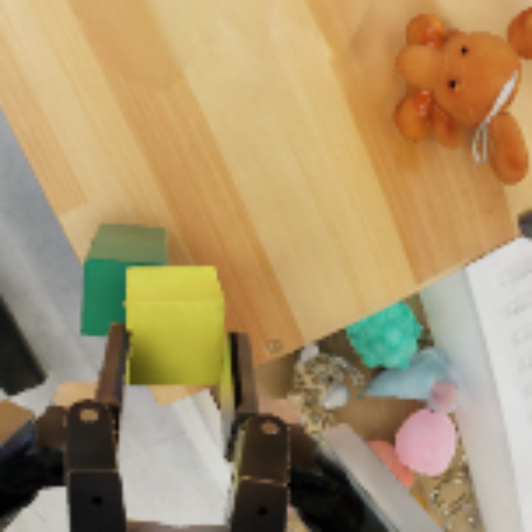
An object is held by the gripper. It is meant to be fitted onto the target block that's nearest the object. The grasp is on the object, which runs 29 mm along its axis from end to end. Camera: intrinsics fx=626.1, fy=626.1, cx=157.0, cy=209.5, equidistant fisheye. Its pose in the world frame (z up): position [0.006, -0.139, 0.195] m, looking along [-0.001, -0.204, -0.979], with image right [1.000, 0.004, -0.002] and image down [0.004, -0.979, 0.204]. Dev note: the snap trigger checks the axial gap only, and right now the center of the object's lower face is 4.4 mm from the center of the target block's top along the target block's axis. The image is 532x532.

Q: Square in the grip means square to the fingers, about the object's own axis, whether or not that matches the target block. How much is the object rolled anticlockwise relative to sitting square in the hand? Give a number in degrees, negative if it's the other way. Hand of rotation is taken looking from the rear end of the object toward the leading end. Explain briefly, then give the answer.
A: Across its leading end, its midline runs from [128, 306] to [213, 304]
Square in the fingers, that would run from [128, 302] to [212, 308]
So it's rolled about 6° anticlockwise
Final answer: 6
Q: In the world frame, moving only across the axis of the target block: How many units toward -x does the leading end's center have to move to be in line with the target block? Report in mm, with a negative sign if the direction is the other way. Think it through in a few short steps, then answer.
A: Move to the right ≈ -16.5 mm, along [1.00, -0.05, 0.00]
Move further from the camera ≈ 1.1 mm, along [-0.05, -1.00, 0.00]
x: -16.5 × 1.0 + 1.1 × -0.05 = -16.6 mm
Final answer: 16.6
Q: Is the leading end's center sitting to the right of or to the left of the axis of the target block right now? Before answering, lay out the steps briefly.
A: Leading end at [170, 305], target block at [123, 301]
Gap along the axis ≈ 4.4 mm
Pushed straight on, it lands at [170, 301]
Its miss has a component of 47.3 px to the right
Scale that way ≈ 2.86 px/mm
Offset = 47.3 / 2.86 = 16.5 mm
Final answer: Right
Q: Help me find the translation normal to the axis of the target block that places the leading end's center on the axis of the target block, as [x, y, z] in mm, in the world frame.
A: [-16.6, -0.3, 0.0]
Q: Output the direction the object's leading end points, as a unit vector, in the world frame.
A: [-0.03, 0.07, -1.00]
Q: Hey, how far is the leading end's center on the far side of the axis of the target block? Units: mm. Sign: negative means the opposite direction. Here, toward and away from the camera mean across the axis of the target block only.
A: -1.1
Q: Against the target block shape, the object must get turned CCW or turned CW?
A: CW
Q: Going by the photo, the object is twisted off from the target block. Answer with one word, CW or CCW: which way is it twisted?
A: CCW
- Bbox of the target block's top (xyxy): [80, 257, 168, 342]
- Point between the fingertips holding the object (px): [177, 352]
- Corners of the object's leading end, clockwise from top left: [127, 267], [214, 265], [212, 341], [129, 343]
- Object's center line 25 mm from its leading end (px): [174, 339]
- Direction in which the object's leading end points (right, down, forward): [-0.03, -0.27, 0.96]
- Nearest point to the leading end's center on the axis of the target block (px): [122, 305]
